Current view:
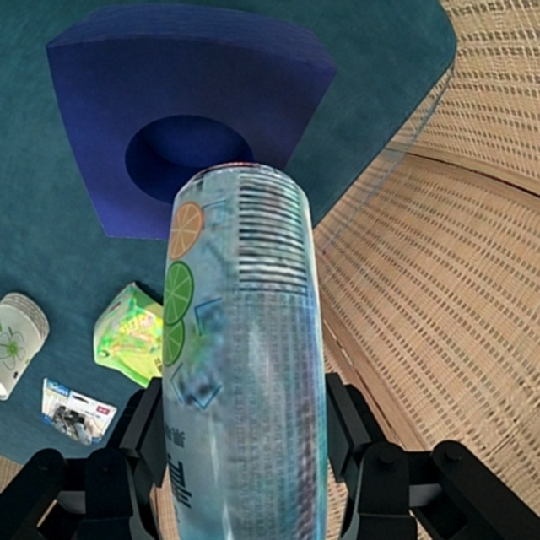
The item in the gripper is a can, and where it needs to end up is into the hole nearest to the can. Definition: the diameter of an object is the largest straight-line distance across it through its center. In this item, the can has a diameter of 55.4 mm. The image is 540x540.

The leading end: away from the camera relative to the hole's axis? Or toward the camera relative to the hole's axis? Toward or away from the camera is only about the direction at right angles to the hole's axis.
away
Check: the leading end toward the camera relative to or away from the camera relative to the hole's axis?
away
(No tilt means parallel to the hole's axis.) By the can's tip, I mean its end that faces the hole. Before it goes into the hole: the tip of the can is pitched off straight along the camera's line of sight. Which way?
Toward the lens
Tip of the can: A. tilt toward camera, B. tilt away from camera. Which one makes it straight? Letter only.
B
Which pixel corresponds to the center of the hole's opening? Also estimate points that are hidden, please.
(188, 168)
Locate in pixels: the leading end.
(241, 200)
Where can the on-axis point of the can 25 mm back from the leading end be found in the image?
(240, 255)
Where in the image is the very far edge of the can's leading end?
(234, 228)
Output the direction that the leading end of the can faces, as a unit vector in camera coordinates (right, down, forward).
[-0.04, -0.95, 0.32]
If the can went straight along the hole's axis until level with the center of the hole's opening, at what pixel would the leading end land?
(241, 174)
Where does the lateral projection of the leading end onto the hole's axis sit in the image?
(184, 195)
